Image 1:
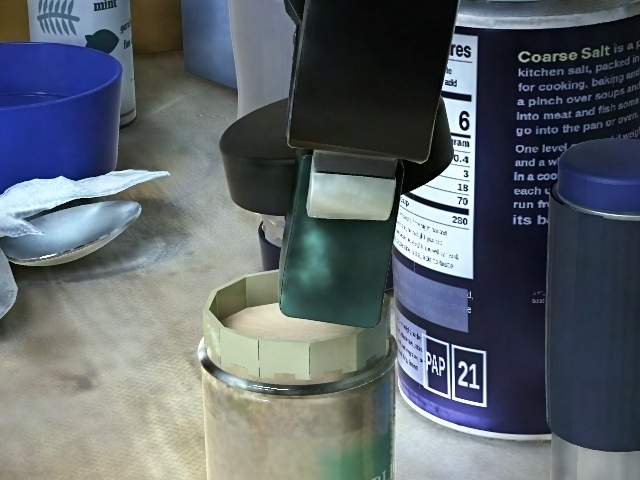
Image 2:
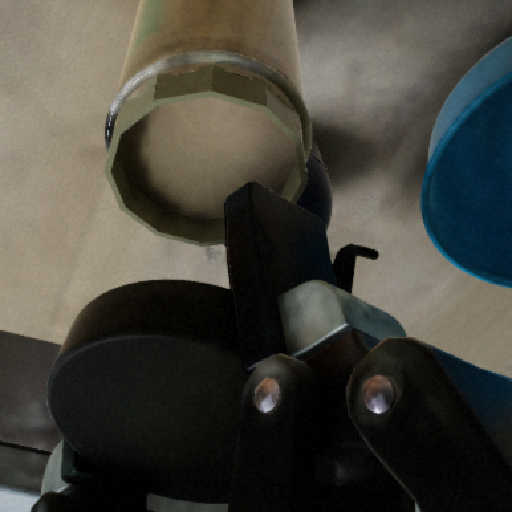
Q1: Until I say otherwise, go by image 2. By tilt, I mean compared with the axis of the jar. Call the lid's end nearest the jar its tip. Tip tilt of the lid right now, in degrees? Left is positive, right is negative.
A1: -8°
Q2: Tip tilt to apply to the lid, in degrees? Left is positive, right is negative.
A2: +8°
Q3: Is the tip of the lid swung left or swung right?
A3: It's swung right.
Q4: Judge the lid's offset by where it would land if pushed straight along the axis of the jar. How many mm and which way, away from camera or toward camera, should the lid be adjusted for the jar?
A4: 18 mm toward the camera.
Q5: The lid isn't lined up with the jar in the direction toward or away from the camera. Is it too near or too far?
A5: Too far
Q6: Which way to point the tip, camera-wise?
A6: Toward the camera.
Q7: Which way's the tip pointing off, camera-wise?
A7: Away from the camera.
